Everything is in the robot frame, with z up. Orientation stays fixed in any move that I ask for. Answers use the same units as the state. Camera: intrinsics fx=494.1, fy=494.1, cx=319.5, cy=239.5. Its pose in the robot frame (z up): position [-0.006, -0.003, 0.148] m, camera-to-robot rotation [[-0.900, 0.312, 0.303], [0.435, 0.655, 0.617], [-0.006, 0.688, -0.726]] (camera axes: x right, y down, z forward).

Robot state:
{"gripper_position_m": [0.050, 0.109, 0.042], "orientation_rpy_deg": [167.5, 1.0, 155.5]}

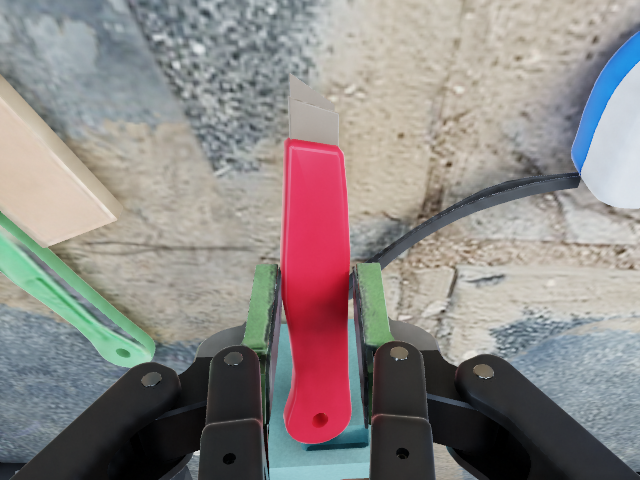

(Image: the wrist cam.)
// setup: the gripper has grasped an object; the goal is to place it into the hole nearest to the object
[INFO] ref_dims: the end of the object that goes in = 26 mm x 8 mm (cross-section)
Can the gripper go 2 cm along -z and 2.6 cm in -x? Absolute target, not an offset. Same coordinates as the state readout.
[0.024, 0.109, 0.022]

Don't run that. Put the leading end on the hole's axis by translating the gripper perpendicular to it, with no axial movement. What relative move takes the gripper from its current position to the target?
[-0.006, 0.002, -0.001]
